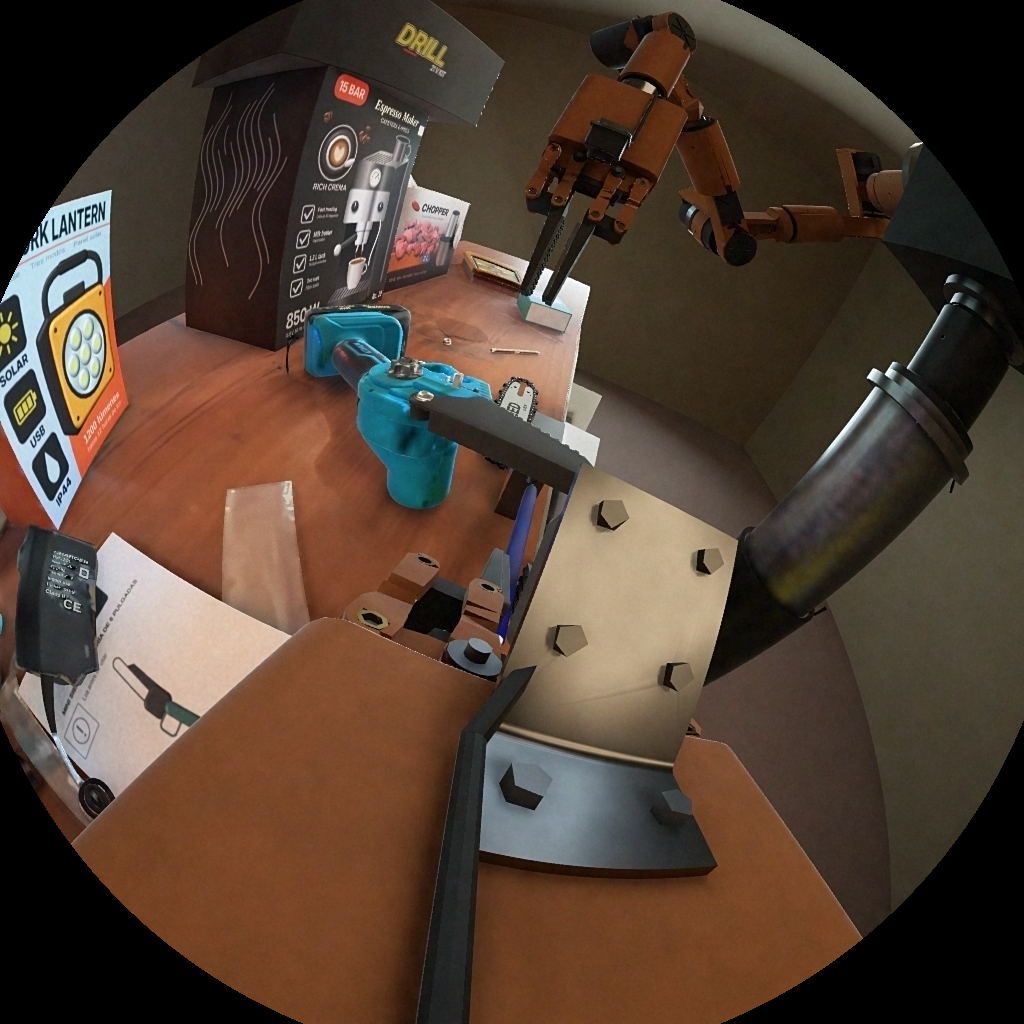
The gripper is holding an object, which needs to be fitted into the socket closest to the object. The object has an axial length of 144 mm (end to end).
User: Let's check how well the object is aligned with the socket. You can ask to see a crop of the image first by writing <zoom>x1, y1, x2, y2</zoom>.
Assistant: <zoom>470, 440, 570, 540</zoom>
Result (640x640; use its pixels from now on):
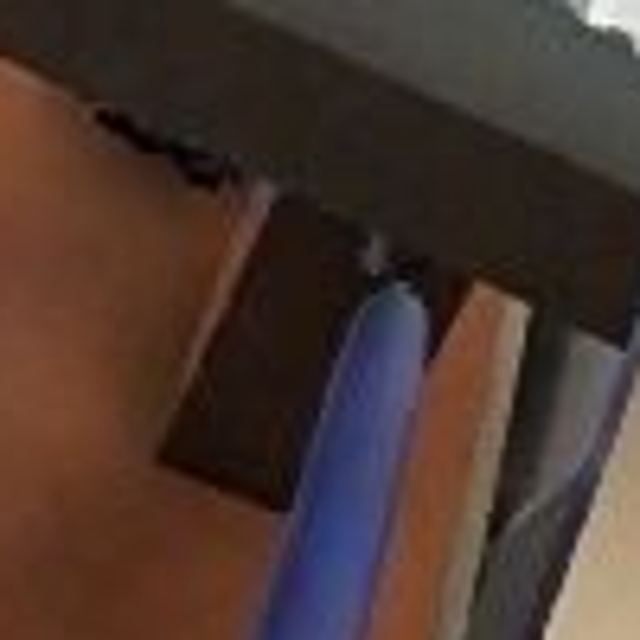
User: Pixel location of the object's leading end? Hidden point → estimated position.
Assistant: (400, 286)
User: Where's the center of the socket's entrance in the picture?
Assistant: (395, 242)
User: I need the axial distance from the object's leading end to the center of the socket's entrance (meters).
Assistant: 0.0076 m
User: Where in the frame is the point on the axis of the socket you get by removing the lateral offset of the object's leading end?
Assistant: (384, 282)
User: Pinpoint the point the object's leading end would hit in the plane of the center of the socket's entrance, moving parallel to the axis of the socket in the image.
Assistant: (410, 245)
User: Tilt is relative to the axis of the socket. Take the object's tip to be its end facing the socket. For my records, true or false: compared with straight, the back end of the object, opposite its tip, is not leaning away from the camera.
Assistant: True
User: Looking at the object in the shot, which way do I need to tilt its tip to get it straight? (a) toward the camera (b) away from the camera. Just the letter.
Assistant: a
